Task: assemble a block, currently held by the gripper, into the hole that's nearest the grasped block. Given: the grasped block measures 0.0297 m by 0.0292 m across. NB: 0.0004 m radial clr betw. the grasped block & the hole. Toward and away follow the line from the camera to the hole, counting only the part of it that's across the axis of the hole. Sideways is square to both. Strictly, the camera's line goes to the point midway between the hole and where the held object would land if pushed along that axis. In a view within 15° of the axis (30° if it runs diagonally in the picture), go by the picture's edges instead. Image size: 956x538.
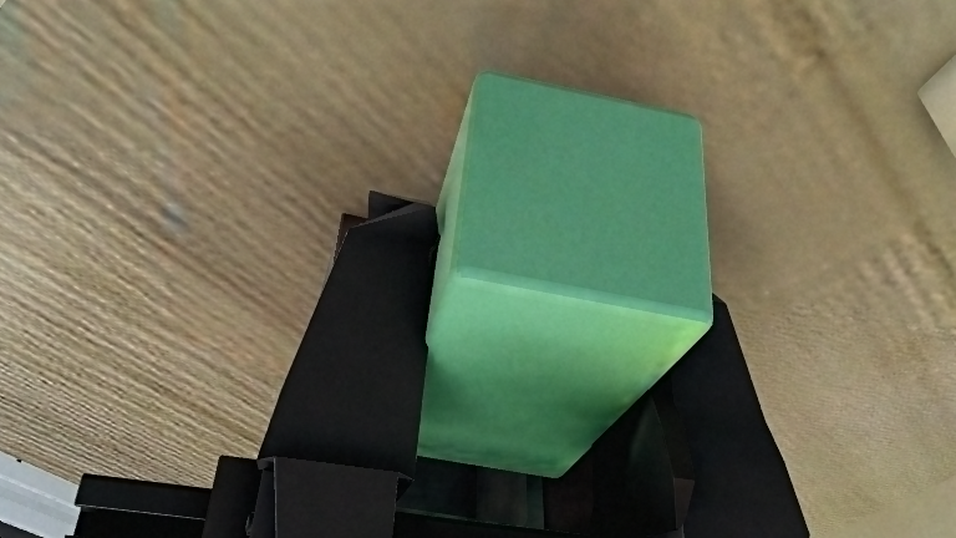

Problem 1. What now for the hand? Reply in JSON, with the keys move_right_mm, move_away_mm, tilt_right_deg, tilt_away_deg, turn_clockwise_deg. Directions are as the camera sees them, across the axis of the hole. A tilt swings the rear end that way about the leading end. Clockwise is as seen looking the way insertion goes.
{"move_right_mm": -2.8, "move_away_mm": -8.7, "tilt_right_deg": 0, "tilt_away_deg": 13, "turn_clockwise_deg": -2}

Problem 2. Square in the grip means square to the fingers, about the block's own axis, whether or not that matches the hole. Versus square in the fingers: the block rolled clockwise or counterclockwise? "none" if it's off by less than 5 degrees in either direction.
none
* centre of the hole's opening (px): (440, 427)
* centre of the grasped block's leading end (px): (483, 383)
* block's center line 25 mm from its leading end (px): (519, 318)
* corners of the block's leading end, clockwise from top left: (411, 292), (567, 321), (561, 481), (386, 454)
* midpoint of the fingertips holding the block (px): (529, 256)
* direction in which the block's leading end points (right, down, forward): [-0.21, 0.49, 0.84]
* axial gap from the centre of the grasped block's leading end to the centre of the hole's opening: 4.9 mm
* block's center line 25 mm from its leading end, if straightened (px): (533, 291)
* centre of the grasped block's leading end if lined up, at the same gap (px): (448, 412)
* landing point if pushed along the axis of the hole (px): (474, 398)
